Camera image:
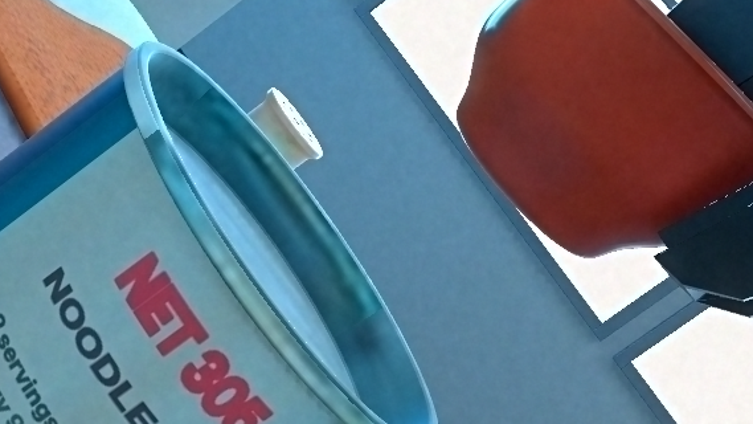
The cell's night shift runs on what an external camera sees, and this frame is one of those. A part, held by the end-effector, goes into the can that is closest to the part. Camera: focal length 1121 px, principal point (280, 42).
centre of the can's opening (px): (293, 233)
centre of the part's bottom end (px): (516, 189)
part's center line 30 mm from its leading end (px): (672, 50)
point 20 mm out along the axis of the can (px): (416, 144)
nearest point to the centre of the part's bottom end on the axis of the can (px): (456, 114)

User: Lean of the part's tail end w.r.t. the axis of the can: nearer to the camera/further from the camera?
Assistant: nearer

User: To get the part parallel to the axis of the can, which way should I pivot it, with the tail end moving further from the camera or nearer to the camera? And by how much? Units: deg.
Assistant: further, 8°

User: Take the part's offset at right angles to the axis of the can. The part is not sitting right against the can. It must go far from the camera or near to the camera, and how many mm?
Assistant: Near to the camera, by 24.1 mm.

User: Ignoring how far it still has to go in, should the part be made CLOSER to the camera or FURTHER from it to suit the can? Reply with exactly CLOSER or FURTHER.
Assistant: CLOSER

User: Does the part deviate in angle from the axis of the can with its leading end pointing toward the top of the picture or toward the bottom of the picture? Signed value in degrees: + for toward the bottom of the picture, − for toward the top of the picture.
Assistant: 6
